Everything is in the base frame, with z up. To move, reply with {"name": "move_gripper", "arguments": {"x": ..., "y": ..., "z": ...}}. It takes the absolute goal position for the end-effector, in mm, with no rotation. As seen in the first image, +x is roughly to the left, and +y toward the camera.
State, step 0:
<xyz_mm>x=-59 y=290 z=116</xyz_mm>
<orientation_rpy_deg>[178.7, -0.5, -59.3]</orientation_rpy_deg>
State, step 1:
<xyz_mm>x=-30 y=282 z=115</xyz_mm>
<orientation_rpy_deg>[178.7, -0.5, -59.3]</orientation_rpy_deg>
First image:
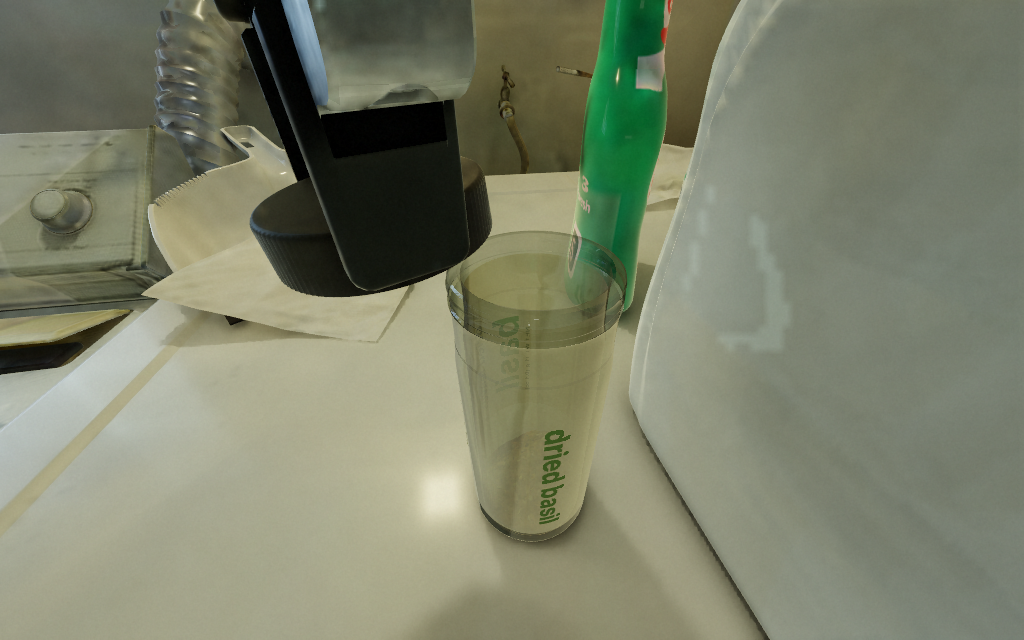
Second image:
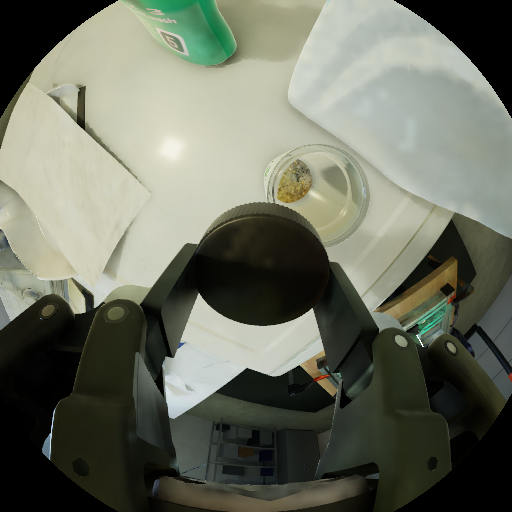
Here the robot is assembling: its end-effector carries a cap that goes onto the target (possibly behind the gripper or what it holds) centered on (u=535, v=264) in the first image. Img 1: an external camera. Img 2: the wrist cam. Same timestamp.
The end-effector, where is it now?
x=-30 y=282 z=115

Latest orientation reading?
[178.7, -0.5, -59.3]
